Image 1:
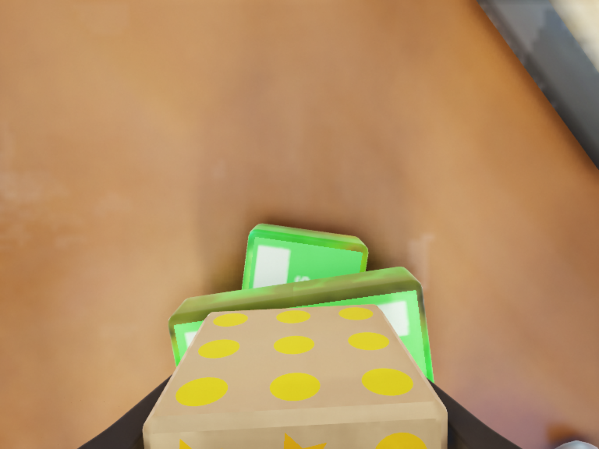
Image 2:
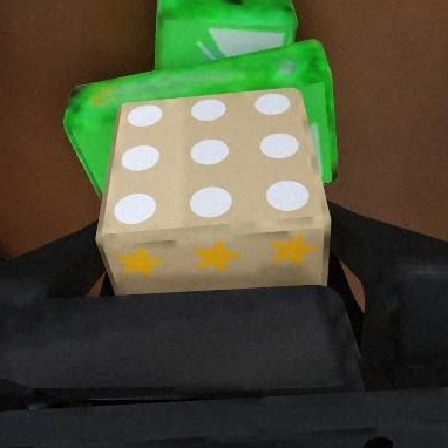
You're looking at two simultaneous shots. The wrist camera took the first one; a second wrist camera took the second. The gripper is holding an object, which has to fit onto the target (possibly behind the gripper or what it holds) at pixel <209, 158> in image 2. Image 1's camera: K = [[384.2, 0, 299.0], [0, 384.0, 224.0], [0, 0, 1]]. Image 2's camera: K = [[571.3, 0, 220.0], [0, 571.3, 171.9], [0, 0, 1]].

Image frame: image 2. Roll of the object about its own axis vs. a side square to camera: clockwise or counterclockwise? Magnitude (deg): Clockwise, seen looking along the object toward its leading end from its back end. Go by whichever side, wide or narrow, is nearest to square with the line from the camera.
4° counterclockwise
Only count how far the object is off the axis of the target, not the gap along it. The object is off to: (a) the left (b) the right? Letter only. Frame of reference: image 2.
b
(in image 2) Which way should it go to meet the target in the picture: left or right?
Left
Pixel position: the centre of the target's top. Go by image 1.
(304, 368)
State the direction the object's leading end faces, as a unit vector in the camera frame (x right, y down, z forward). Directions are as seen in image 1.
[-0.02, -0.14, 0.99]
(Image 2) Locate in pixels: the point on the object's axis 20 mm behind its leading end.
(218, 205)
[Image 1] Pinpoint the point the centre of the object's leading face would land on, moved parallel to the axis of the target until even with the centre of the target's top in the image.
(296, 378)
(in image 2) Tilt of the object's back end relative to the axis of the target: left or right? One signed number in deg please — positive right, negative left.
-1
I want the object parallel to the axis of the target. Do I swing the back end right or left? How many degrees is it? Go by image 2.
1° right
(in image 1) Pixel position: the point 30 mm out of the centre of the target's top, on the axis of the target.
(306, 428)
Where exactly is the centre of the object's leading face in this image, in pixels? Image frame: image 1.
(296, 386)
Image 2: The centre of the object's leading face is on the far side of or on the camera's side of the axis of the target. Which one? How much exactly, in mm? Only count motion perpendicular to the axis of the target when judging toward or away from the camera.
3.7 mm to the camera's side
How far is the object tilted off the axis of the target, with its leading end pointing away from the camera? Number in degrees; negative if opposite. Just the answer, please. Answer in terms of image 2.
0
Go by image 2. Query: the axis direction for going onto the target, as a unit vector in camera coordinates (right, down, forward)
[-0.05, -0.68, 0.73]
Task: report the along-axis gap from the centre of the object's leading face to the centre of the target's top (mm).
4.9
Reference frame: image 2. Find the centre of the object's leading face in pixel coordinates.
(216, 160)
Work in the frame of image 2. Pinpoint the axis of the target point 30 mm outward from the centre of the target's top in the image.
(212, 226)
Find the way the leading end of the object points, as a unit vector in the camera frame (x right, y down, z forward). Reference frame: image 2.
[-0.03, -0.68, 0.73]
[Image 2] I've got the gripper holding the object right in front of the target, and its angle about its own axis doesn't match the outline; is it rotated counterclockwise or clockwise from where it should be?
It's rotated 6° clockwise from where it should be.
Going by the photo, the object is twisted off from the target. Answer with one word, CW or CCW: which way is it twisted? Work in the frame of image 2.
CW
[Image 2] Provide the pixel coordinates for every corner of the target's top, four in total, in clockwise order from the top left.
(64, 127), (329, 77), (338, 186), (112, 225)
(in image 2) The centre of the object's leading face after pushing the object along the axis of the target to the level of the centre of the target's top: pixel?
(216, 150)
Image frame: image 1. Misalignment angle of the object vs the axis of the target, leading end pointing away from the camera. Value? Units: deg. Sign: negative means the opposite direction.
0
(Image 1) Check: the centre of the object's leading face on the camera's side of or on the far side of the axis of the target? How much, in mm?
3.6 mm to the far side
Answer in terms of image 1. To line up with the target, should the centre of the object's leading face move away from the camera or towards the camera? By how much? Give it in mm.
3.6 mm towards
